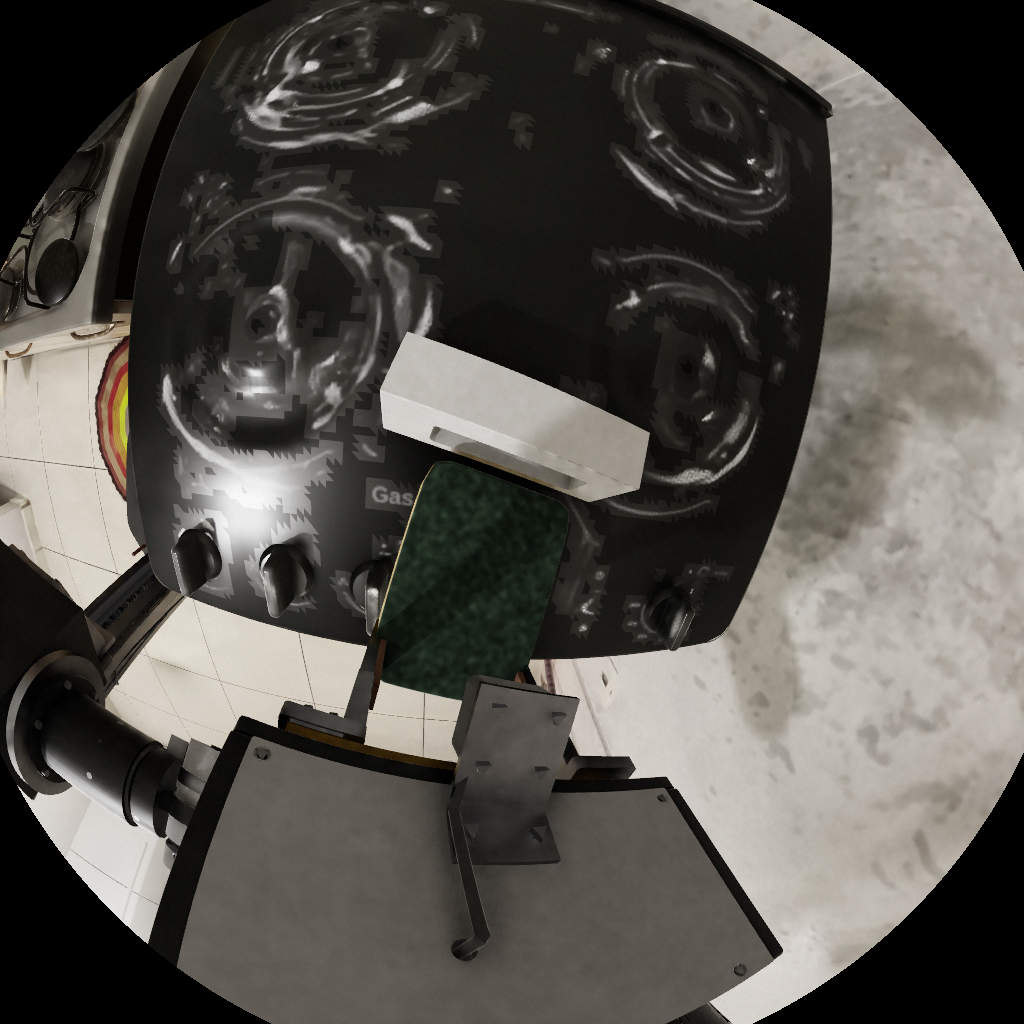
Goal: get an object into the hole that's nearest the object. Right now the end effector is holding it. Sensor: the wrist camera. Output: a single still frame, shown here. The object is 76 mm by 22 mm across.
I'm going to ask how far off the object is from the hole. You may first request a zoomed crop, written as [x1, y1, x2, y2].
[320, 370, 720, 770]
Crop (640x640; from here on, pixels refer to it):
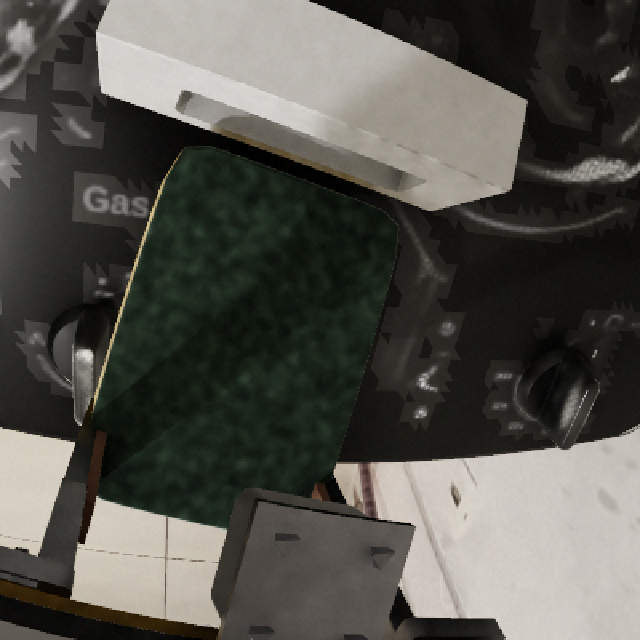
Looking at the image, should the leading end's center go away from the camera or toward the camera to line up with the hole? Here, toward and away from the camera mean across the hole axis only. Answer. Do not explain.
toward
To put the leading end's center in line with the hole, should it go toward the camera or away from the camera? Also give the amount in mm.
toward, 14.2 mm
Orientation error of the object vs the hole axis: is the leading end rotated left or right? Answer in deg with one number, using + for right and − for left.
0
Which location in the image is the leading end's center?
x=291, y=180
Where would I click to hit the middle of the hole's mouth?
x=300, y=144
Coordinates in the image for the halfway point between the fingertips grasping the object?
x=204, y=453
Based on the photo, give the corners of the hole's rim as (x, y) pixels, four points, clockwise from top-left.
x=181, y=88, x=430, y=181, x=398, y=193, x=174, y=111
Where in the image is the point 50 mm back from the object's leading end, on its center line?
x=244, y=334
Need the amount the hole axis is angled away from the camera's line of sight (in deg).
73°
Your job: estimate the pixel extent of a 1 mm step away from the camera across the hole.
1.0
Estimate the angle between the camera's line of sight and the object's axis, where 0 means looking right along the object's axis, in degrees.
77°
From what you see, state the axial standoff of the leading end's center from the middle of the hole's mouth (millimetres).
7.8 mm
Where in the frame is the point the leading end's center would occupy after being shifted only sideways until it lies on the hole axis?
x=292, y=169
